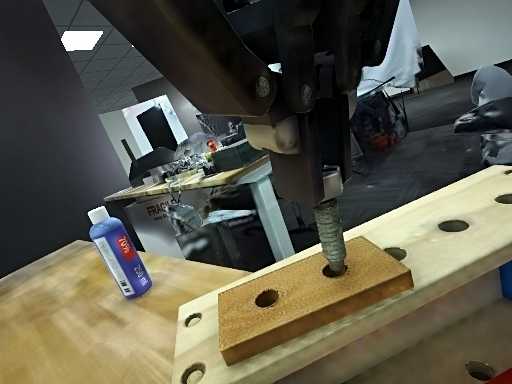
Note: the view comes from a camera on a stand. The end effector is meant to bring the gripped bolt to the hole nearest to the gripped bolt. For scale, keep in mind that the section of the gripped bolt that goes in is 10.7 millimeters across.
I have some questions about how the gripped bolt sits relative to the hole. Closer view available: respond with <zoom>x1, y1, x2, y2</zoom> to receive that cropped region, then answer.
<zoom>280, 190, 380, 290</zoom>
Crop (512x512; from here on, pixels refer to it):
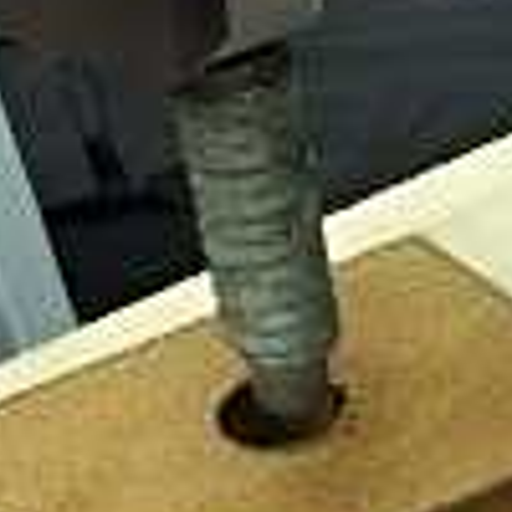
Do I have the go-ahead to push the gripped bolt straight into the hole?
Not yet. Swing the gripped bolt's upper end 5° to the left and 5° further from the camera, pivoting on its lower end. Shift the gripped bolt 2 mm to the left and 1 mm further from the camera. Then guide it straight in.
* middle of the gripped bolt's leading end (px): [294, 394]
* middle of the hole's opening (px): [278, 406]
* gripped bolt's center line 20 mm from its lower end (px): [259, 219]
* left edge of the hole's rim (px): [217, 421]
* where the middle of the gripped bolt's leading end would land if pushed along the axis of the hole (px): [298, 407]
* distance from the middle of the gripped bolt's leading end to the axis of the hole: 2 mm
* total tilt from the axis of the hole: 7°
